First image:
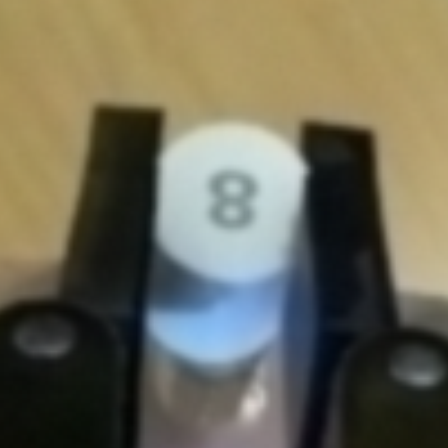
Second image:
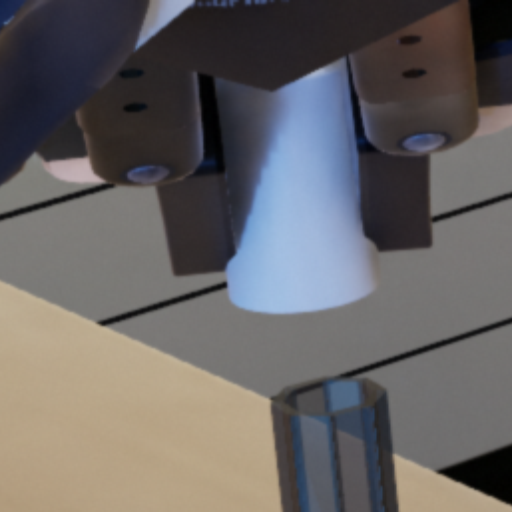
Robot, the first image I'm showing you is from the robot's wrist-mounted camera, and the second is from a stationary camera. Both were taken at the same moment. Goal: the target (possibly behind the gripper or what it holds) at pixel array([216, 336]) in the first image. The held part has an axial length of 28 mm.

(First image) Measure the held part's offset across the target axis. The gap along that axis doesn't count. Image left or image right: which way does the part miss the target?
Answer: Image left

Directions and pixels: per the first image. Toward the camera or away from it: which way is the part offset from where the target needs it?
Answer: Away
